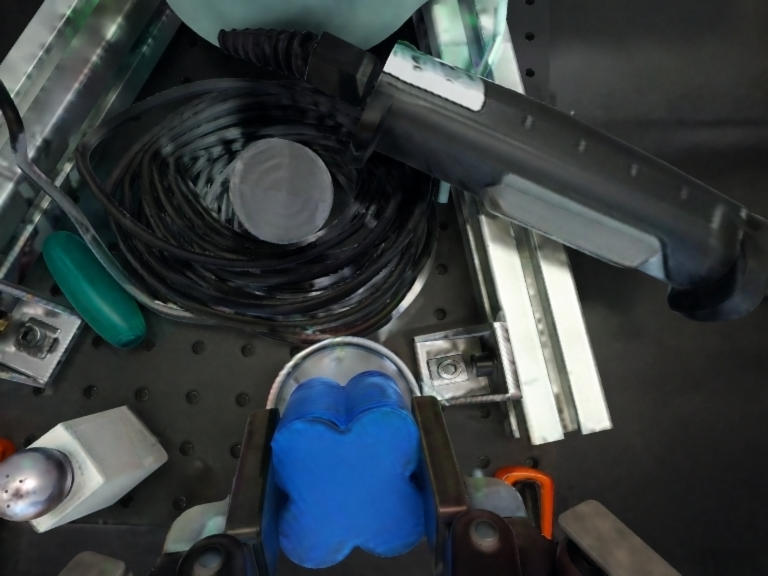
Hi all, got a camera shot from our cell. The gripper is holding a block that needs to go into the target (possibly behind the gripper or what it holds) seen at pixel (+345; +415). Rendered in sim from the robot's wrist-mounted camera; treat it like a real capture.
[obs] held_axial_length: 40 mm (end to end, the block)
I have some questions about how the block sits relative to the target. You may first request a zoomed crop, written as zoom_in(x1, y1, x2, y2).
zoom_in(170, 230, 480, 540)
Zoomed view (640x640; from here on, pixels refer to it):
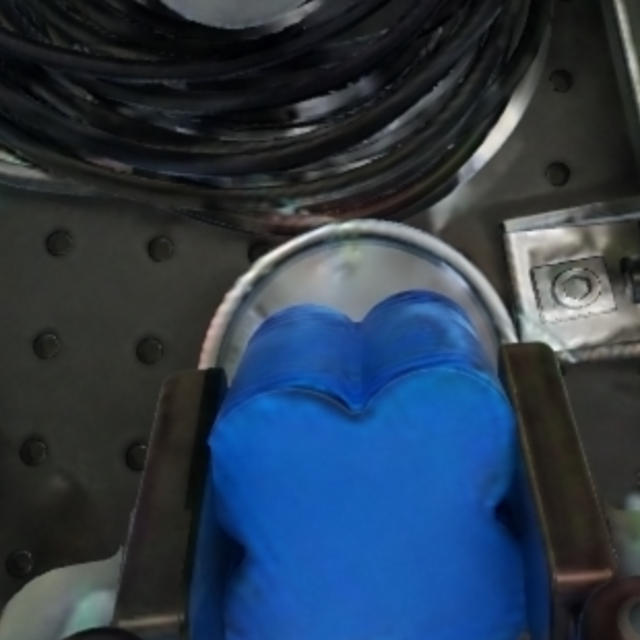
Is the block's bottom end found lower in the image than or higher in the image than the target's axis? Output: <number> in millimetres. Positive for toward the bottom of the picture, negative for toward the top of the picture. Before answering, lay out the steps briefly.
Leading end at [368, 412], target at [361, 383]
Gap along the axis ≈ 41.3 mm
Pushed straight in, it lands at [369, 386]
Its miss has a component of 3.6 px toward the bottom of the picture
Scale that way ≈ 5.23 px/mm
Offset = 3.6 / 5.23 = 0.7 mm
=> 0.7
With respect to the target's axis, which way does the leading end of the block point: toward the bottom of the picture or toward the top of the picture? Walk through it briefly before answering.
Leading end at [368, 412]
30 mm back along its center line: [370, 495]
If it were straight, that would be at [367, 442]
The difference has a component of 54.0 px toward the bottom of the picture
At about 8.36 px/mm, that's 54.0 / 8.36 = 6.5 mm
Its tail end leans asin(6.5 / 30) = 13° that way, so its leading end points toward the top of the picture
=> Up
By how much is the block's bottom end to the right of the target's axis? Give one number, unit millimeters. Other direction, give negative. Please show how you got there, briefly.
Leading end at [368, 412], target at [361, 383]
Gap along the axis ≈ 41.3 mm
Pushed straight in, it lands at [369, 386]
Its miss has a component of 7.4 px right
Scale that way ≈ 5.08 px/mm
Offset = 7.4 / 5.08 = 1.5 mm
=> 1.5
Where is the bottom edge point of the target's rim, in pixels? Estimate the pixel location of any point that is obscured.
[359, 537]
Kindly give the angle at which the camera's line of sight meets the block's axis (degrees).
19°
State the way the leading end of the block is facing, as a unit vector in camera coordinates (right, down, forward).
[-0.08, -0.05, 1.00]
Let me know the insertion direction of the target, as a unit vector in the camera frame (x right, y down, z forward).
[-0.07, 0.17, 0.98]
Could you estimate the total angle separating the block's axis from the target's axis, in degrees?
12°
